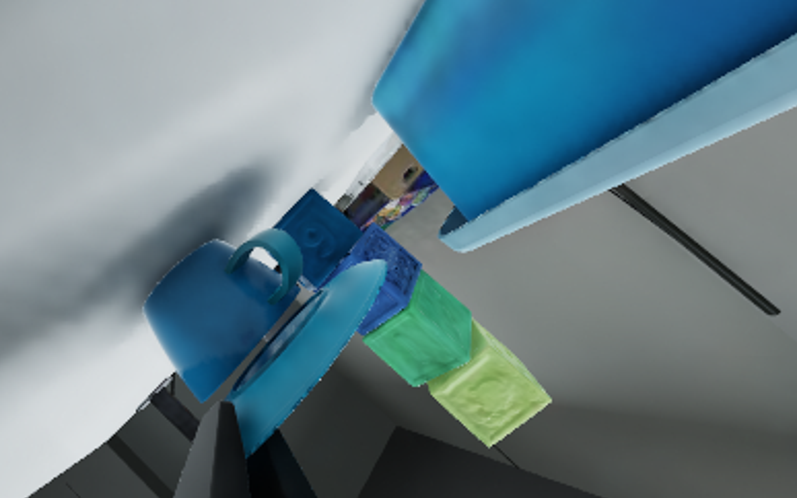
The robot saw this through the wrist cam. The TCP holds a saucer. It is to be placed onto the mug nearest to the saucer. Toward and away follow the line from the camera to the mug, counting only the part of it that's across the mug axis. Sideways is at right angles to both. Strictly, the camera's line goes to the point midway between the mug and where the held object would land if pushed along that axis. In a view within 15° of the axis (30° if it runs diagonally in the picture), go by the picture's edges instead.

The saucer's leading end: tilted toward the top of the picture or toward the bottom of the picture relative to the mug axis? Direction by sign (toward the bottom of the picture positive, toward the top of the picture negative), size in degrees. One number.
-1
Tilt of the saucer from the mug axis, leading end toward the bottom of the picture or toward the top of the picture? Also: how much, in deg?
Up, 1°
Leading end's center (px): (279, 336)
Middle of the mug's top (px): (254, 342)
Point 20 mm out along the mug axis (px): (289, 375)
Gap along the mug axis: 5.2 mm
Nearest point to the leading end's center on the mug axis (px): (263, 350)
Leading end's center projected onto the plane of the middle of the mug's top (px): (269, 327)
